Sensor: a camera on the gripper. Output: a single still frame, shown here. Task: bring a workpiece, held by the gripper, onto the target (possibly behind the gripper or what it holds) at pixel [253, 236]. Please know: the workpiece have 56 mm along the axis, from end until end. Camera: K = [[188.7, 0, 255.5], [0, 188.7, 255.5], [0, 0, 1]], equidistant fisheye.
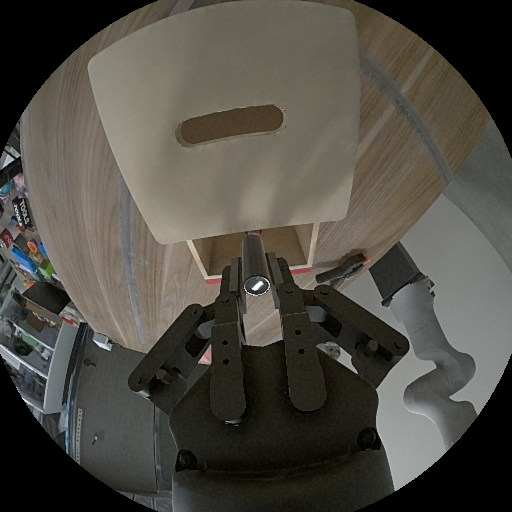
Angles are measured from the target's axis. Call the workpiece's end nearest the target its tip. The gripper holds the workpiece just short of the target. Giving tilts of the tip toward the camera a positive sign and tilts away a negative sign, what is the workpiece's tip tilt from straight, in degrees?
-14°
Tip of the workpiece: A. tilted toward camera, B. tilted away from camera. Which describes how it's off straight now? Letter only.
B
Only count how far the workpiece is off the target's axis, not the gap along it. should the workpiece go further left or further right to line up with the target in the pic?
further right
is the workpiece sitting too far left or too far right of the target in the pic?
too far left
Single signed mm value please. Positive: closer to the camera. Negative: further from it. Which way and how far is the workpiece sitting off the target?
2
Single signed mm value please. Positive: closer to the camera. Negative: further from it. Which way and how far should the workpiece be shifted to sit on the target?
-2
